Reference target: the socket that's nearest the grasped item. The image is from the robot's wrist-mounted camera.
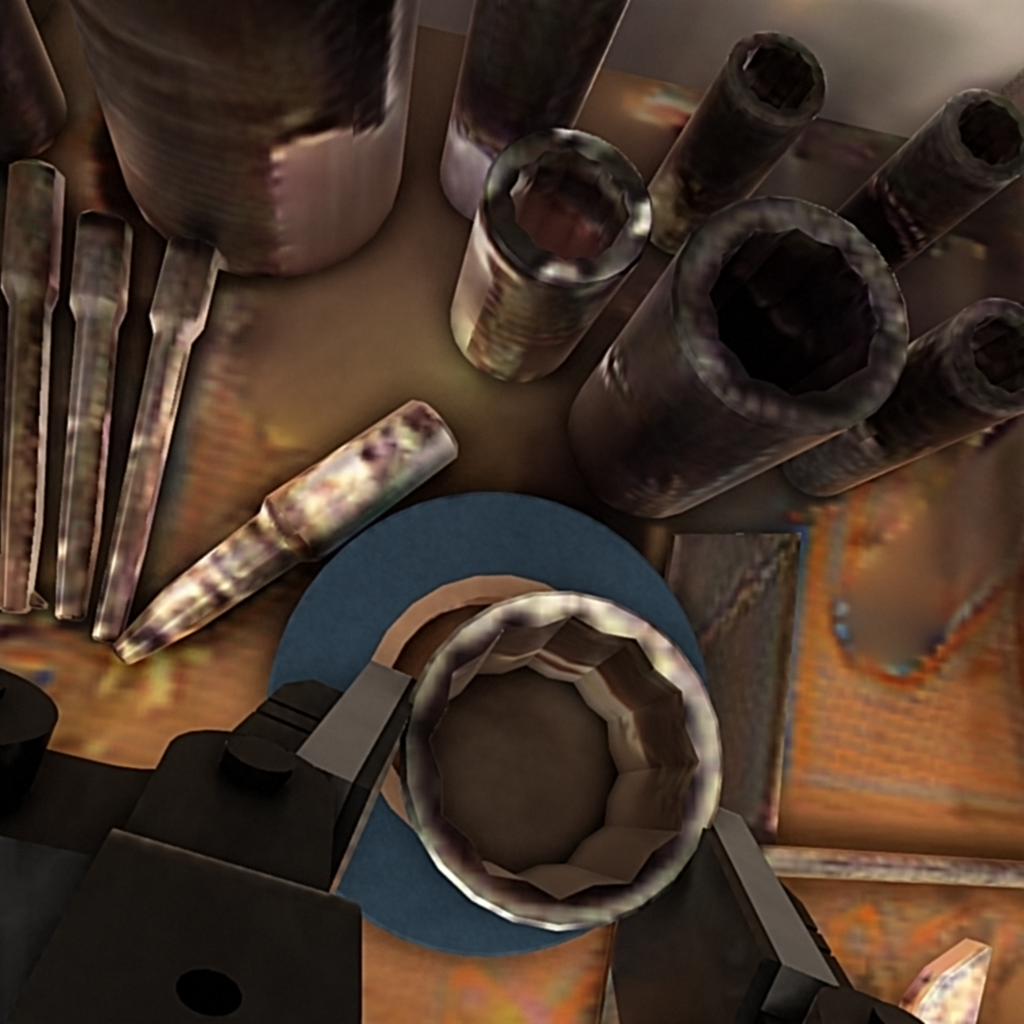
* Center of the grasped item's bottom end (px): [511, 769]
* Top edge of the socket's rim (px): [499, 595]
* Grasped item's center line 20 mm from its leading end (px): [534, 761]
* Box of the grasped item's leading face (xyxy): [399, 657, 620, 889]
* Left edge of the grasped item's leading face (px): [398, 770]
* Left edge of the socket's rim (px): [381, 711]
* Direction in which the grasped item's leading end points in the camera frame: [-0.14, 0.31, 0.94]

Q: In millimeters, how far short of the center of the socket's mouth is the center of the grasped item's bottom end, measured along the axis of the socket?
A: Can't tell exactly from nearly end-on: probably 0 to 14 mm. A look from the side would settle it.
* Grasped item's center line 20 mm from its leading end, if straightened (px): [543, 777]
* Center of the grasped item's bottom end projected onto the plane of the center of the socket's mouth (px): [506, 768]

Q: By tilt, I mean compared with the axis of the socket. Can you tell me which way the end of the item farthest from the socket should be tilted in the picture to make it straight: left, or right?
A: Right

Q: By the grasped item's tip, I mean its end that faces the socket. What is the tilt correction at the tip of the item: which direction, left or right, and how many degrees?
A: Left, 3°

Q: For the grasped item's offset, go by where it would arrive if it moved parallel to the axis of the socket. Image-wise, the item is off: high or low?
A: Low

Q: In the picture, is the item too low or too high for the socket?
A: It's too low in the picture.

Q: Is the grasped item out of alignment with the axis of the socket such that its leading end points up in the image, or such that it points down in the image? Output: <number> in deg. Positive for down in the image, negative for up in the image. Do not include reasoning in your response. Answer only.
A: 6
